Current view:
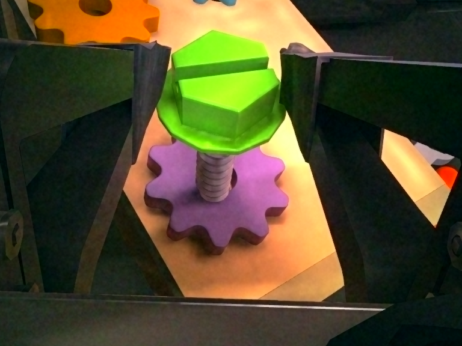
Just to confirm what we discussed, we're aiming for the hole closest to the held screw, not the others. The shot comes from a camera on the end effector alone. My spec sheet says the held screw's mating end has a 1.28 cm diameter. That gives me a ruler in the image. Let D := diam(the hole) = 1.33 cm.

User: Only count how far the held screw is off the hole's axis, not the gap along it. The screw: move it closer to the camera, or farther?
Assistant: Farther
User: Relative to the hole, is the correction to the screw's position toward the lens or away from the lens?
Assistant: Away from the lens
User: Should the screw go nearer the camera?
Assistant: No
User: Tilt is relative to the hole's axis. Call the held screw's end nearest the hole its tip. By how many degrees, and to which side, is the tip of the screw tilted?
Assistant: 8° to the right
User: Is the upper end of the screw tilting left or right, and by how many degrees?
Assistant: Left, 8 degrees
